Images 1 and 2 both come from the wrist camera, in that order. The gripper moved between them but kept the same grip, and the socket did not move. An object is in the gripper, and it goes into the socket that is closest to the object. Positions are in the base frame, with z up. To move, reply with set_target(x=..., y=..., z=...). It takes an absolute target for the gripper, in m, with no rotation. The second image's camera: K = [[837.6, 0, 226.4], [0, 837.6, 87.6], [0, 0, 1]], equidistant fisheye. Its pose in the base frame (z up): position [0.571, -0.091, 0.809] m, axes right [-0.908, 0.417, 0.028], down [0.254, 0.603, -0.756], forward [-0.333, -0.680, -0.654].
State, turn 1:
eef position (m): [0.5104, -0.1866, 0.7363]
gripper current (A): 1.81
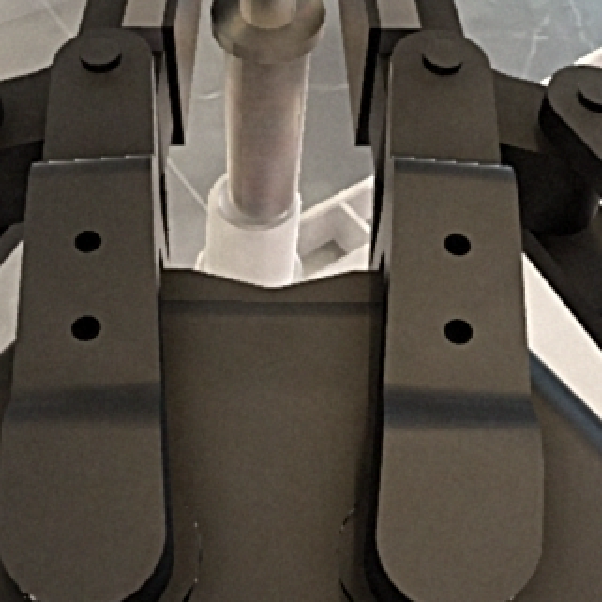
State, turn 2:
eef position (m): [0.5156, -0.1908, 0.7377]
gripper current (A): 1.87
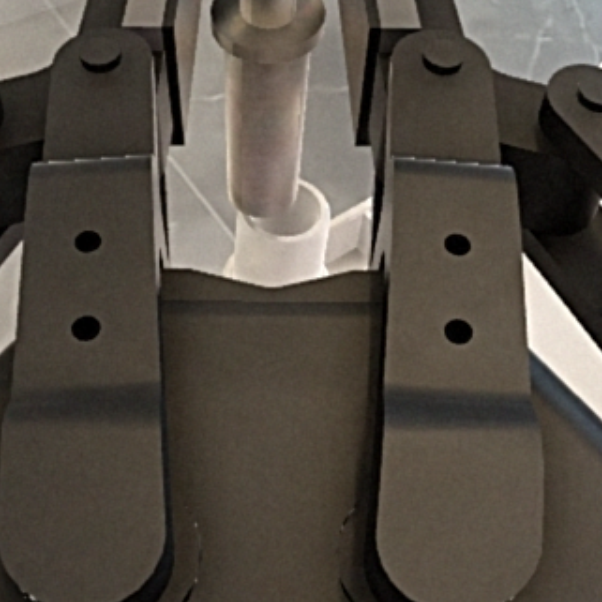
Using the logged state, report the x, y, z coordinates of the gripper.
[0.5156, -0.1908, 0.7377]
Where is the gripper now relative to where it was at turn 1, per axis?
[0.0052, -0.0042, 0.0014]
